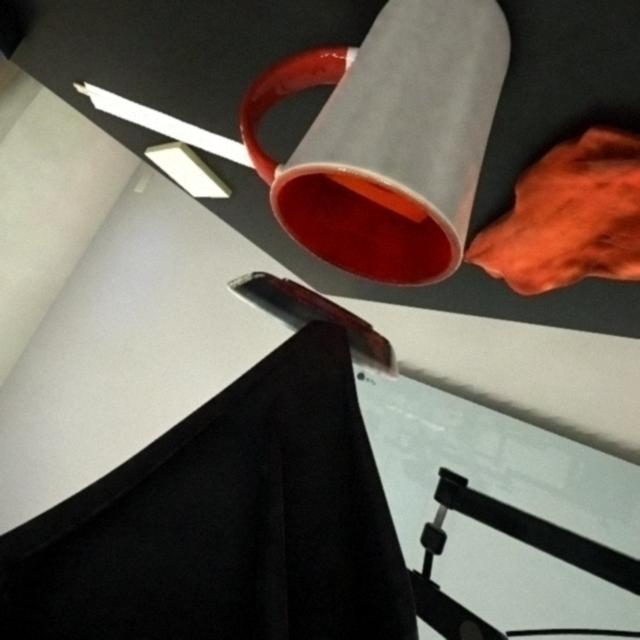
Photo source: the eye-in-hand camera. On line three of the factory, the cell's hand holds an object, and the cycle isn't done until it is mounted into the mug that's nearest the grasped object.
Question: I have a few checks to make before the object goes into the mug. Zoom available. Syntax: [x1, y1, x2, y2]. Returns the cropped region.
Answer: [240, 70, 530, 360]
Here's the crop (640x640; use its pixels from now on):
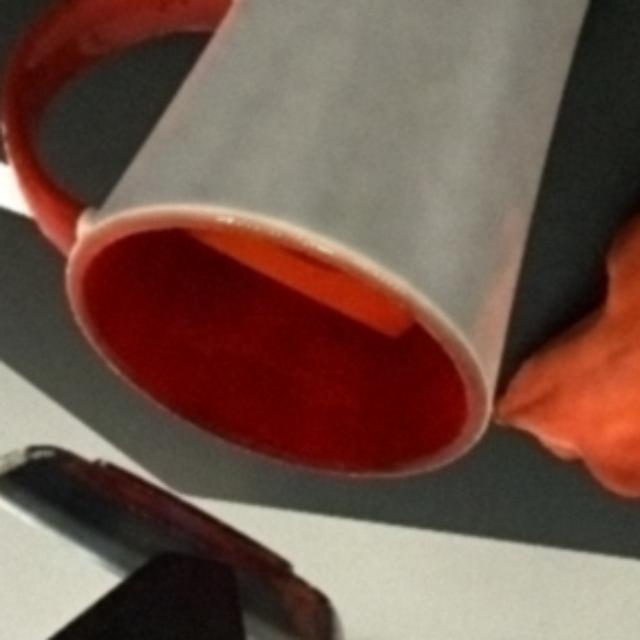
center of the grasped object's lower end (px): [195, 512]
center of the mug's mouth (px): [261, 377]
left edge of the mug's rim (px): [78, 301]
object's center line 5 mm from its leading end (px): [184, 533]
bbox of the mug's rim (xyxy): [81, 232, 467, 472]
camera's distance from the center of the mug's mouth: 14.8 cm
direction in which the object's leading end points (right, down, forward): [0.48, -0.87, -0.02]
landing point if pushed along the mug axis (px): [250, 382]

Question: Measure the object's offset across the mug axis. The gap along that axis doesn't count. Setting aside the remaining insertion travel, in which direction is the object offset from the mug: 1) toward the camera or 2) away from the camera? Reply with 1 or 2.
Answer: 2

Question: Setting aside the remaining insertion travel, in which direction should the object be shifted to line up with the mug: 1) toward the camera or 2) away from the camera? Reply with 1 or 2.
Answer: 1

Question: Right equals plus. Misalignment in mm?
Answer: -2 mm

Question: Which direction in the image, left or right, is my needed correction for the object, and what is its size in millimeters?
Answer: Right, 2 mm

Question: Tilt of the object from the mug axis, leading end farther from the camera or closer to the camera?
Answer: closer

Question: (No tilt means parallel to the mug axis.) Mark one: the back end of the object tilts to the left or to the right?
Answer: left

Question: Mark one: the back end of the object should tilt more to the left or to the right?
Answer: right
